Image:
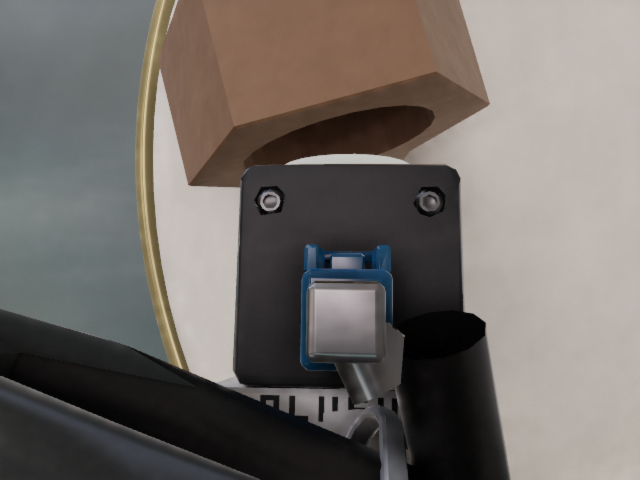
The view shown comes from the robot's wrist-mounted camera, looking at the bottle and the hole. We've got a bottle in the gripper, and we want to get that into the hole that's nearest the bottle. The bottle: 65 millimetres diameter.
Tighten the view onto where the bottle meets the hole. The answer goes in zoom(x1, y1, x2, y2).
zoom(210, 0, 530, 320)
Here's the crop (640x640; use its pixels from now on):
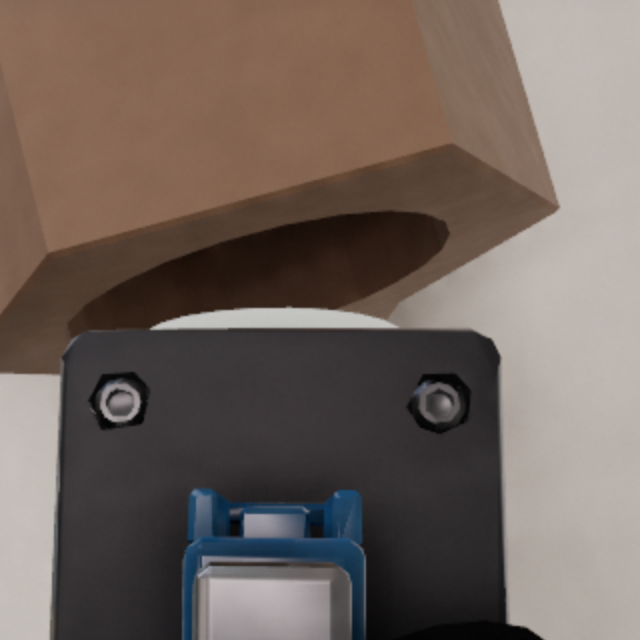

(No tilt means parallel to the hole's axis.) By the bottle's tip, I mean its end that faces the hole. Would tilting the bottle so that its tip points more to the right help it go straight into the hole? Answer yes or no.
no

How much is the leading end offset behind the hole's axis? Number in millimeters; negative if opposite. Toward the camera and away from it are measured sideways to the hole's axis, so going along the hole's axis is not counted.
+10.7

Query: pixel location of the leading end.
(271, 339)

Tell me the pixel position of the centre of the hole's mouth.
(256, 293)

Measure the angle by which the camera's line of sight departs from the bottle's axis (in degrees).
77.6 degrees

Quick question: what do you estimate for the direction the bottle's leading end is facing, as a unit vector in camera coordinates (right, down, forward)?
[0.00, -1.00, 0.08]

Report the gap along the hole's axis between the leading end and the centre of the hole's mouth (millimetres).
6.1 mm

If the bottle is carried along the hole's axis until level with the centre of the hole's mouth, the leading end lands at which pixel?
(263, 306)
